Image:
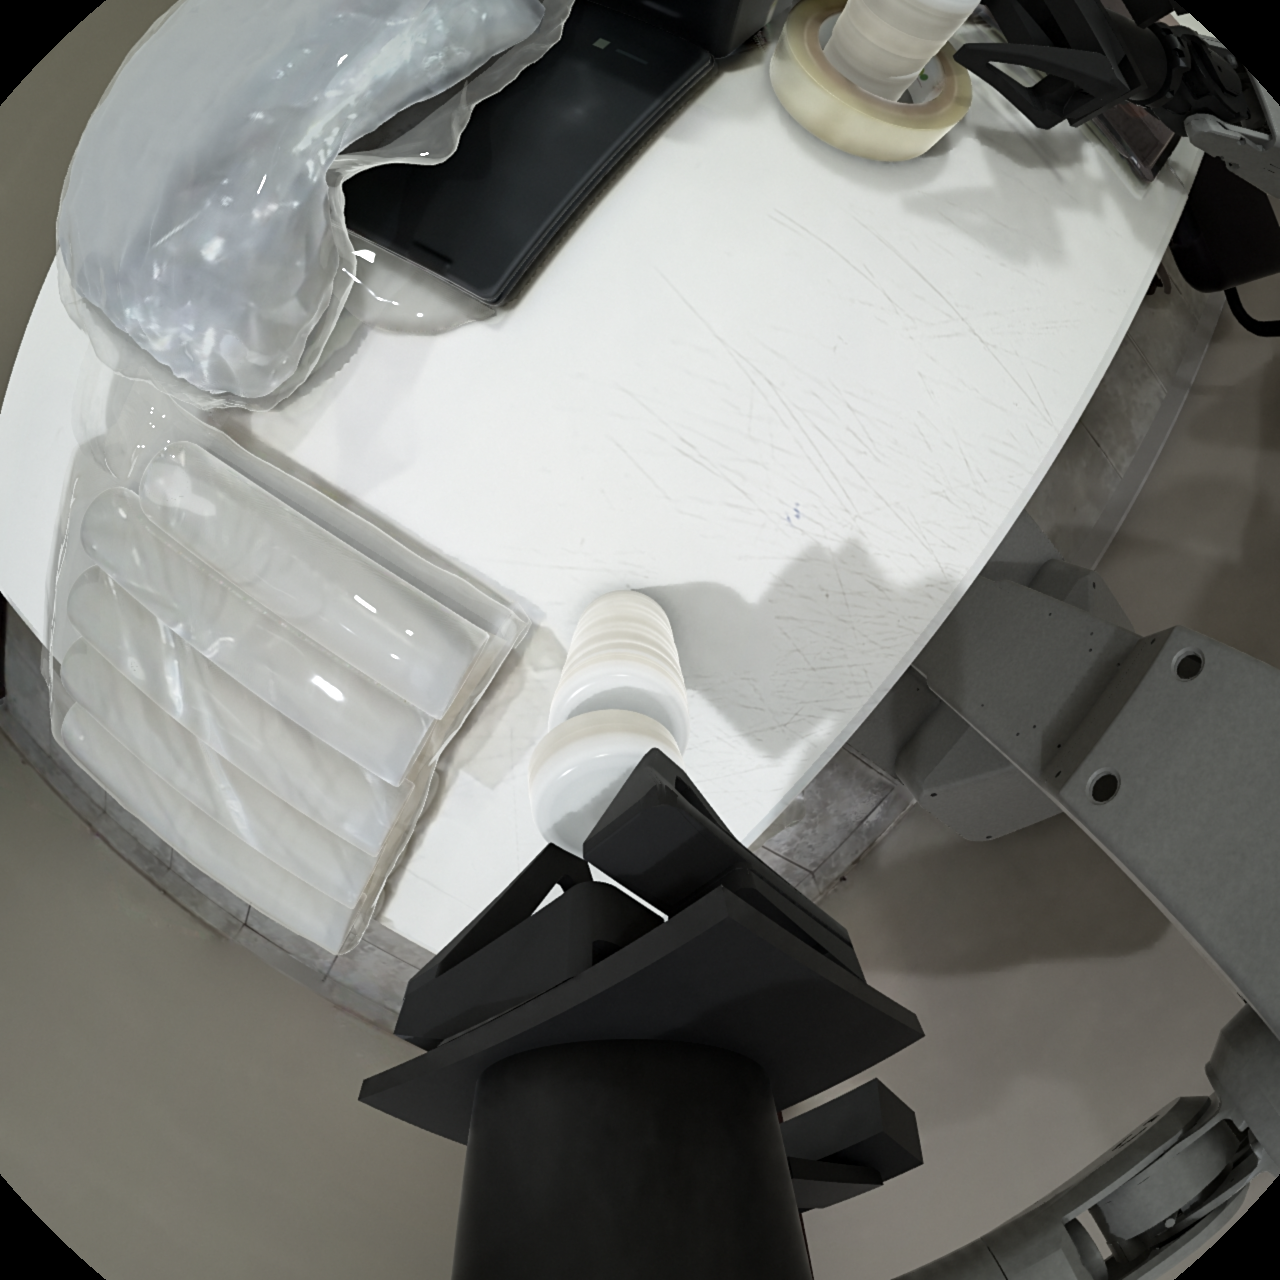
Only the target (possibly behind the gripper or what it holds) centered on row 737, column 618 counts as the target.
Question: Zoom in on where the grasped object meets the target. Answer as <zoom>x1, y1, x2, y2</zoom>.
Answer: <zoom>490, 630, 790, 930</zoom>
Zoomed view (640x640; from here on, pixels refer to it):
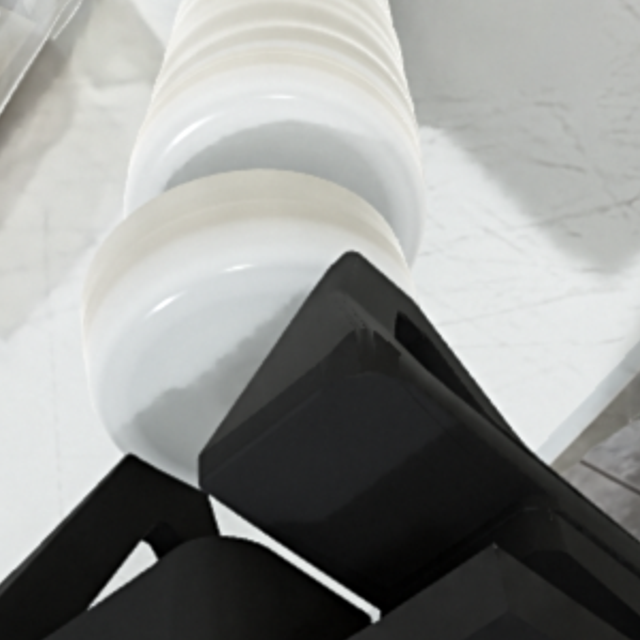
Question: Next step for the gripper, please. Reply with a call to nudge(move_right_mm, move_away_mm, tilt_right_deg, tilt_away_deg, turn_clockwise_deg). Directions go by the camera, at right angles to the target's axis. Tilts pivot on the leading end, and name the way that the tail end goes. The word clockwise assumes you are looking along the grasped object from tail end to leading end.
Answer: nudge(4.0, -7.5, -11, -10, 0)
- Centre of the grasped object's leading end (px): (245,303)
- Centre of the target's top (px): (274,228)
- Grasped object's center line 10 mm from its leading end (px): (254,345)
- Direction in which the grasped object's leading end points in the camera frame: [-0.19, -0.47, 0.86]
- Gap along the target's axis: 12.8 mm
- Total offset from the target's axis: 8.5 mm
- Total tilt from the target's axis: 14.9°
